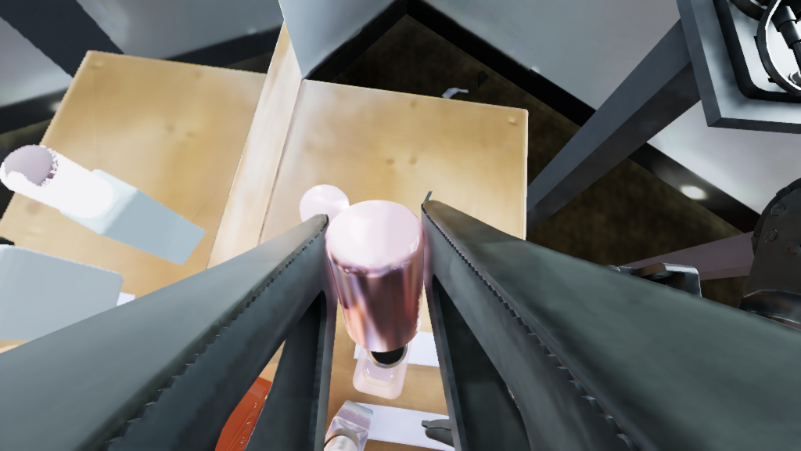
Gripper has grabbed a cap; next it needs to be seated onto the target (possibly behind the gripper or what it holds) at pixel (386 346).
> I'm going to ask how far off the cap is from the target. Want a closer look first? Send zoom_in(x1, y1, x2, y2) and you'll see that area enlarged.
zoom_in(290, 150, 590, 450)
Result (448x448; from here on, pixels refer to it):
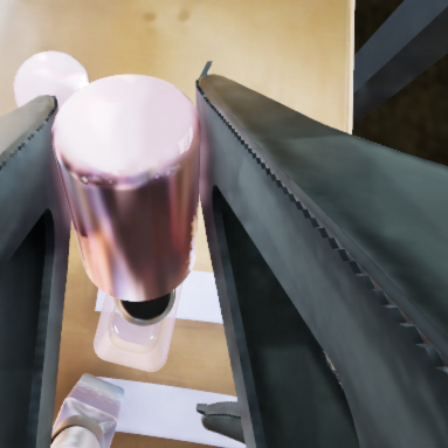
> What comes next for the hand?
Tilt the cap's back end 3.7° right and 26.8° toward the bottom of the picture, pivoting on its leading end. Move the cap 7.2 mm toward the bottom of the picture. Then push it straight on.
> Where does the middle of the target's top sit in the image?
[144, 293]
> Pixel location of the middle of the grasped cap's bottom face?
[139, 247]
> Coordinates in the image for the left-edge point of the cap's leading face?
[82, 249]
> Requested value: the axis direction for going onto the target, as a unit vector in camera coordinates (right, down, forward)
[-0.04, 0.32, 0.95]
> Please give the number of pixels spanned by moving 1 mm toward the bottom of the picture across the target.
4.8
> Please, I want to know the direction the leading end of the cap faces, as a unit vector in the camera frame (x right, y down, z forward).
[0.03, 0.71, 0.70]
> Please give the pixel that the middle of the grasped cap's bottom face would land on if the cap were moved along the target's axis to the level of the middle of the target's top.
[139, 258]
